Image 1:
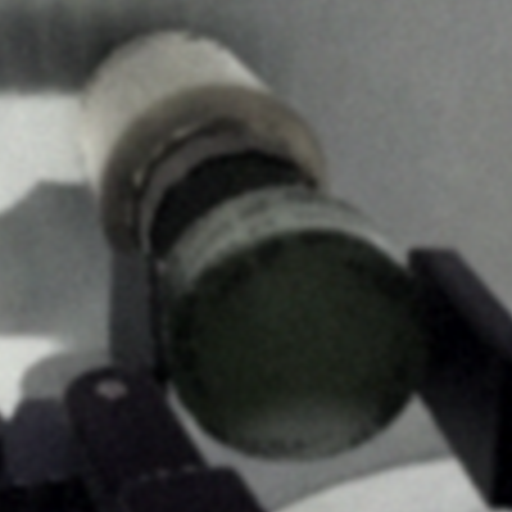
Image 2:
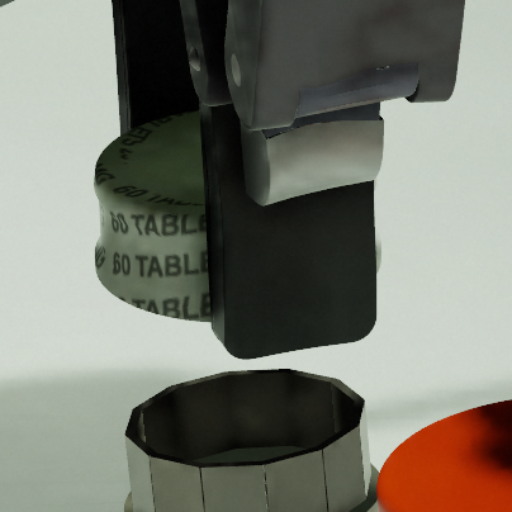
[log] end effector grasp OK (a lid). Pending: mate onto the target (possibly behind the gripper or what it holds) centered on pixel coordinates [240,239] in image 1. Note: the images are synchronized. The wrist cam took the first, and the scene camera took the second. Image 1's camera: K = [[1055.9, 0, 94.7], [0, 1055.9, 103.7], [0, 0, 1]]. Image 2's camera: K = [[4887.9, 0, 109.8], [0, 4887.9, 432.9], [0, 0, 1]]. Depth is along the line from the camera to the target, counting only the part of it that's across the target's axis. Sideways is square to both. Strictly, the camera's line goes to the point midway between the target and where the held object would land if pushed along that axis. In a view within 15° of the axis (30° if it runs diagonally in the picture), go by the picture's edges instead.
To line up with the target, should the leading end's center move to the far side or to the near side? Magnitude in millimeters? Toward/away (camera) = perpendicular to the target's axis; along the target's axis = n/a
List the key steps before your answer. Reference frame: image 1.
Image 1: leading end at (280,302), target at (240,239)
Image 2: leading end at (238,260), target at (244,415)
Let g be the gap along the axis, d the offset away from image 1's camera, and s the offset to the right in image 1
s ≈ 0.2 mm
In image 1 it looks 11.6 mm out along the axis: 0.42 g + 0.91 d = 11.6
In image 2 it looks 21.3 mm out along the axis: 0.92 g + 0.28 d + 0.29 s = 21.3
Solving: g = 22.3 mm, d = 2.4 mm
Answer: Near side, 2.4 mm
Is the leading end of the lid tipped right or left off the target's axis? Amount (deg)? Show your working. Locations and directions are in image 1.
Leading end at (280,302)
10 mm back along its center line: (293,335)
If it were straight, that would be at (298,331)
The difference has a component of 6.4 px left
At about 6.71 px/mm, that's 6.4 / 6.71 = 1.0 mm
Its tail end leans asin(1.0 / 10) = 6° that way, so its leading end points right
Answer: Right, 6°
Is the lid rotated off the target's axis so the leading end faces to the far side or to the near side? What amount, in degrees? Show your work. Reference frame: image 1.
If it were straight, the lid would be seen about 29° from end-on
It's seen about 30° from end-on
Its tail end leans 30 - 29 = 1° to the far side, so its leading end points to the near side
Answer: Near side, 1°
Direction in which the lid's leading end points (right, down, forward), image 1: [-0.02, -0.30, 0.95]
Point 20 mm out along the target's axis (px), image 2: (229,283)
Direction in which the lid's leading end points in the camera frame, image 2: [0.04, 0.89, 0.46]
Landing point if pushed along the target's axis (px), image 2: (255,409)
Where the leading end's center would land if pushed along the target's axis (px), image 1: (248,249)
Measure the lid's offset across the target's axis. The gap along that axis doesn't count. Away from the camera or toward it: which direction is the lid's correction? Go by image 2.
Toward the camera.
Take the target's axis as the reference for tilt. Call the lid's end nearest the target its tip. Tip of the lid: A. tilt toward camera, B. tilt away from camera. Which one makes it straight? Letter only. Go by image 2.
A
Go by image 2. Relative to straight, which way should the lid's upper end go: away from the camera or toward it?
Its upper end should go away from the camera.
